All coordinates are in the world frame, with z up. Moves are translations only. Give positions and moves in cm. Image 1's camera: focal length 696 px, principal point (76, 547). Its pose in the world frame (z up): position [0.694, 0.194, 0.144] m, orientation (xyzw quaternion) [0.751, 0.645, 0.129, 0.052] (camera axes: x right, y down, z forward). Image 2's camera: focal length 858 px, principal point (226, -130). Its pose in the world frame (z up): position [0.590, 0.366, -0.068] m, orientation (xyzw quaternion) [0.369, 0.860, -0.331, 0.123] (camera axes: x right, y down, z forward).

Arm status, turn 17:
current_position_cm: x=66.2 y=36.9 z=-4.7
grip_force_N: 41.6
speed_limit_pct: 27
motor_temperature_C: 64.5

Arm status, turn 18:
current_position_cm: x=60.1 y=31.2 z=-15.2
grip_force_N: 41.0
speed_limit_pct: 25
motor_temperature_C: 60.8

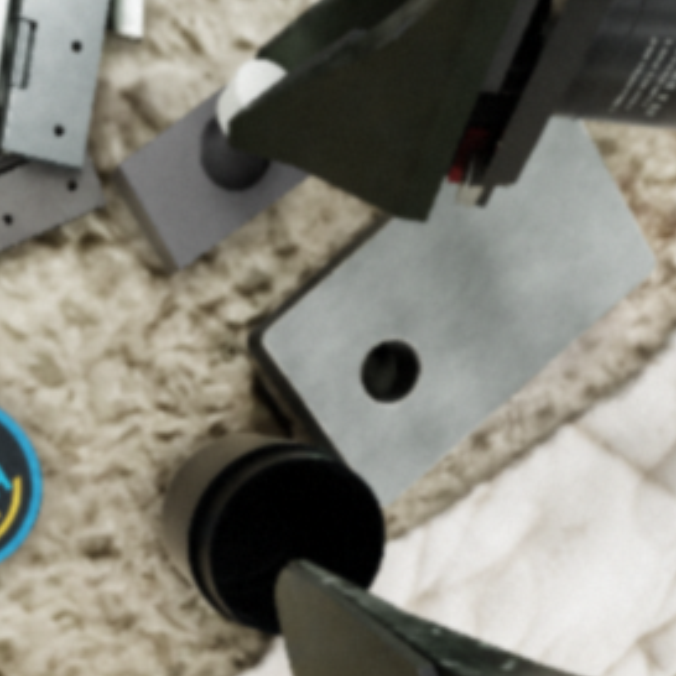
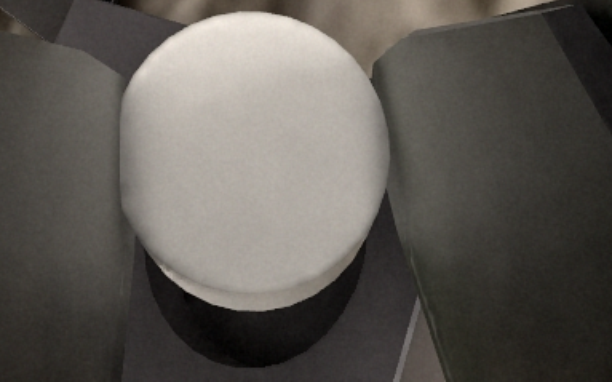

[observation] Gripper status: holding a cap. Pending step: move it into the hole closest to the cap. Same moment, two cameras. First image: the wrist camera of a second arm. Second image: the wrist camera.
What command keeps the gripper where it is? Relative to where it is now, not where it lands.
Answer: x=0.0 y=0.0 z=0.0
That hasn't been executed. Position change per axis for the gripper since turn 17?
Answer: x=-6.1 y=-5.7 z=-10.5
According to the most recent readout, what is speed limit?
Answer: 25%
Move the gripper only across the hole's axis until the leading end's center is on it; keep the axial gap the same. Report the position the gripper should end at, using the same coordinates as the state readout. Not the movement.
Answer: x=60.8 y=31.1 z=-15.2
